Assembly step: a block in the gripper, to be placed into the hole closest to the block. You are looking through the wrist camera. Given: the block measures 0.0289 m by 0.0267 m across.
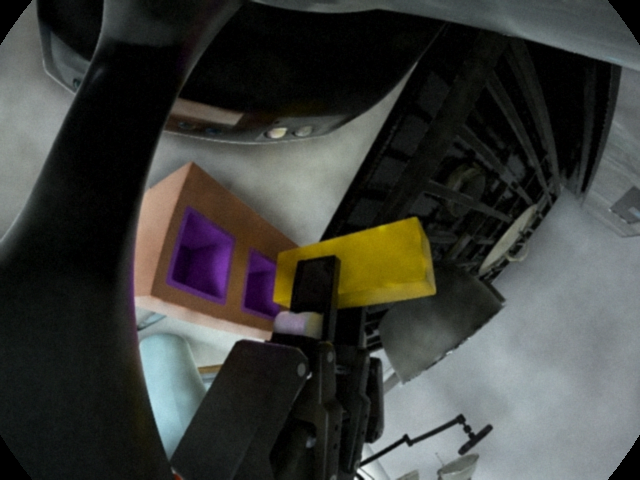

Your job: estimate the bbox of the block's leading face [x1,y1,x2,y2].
[271, 252, 305, 312]
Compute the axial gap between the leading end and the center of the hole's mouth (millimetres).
7.5 mm
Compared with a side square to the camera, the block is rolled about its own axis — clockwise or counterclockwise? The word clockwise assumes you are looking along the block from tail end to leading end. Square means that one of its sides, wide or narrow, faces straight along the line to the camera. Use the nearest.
Clockwise
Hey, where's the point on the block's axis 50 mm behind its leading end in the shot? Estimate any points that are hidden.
[370, 268]
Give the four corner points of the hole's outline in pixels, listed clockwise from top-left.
[251, 251], [281, 269], [277, 318], [243, 307]
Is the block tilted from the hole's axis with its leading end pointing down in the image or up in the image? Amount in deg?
Down, 2 deg
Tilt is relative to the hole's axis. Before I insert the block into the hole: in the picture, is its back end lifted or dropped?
Lifted
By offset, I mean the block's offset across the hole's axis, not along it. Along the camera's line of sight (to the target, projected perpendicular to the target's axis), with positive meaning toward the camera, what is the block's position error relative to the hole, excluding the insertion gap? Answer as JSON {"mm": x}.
{"mm": -14.4}
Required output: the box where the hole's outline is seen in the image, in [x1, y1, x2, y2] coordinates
[243, 251, 281, 318]
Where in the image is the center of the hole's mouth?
[264, 286]
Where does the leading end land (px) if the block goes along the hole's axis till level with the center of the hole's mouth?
[279, 284]
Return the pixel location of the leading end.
[290, 283]
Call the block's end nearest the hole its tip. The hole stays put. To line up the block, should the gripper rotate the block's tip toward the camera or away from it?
Rotate the tip 6° toward the camera.
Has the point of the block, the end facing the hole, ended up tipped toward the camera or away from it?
Away from it
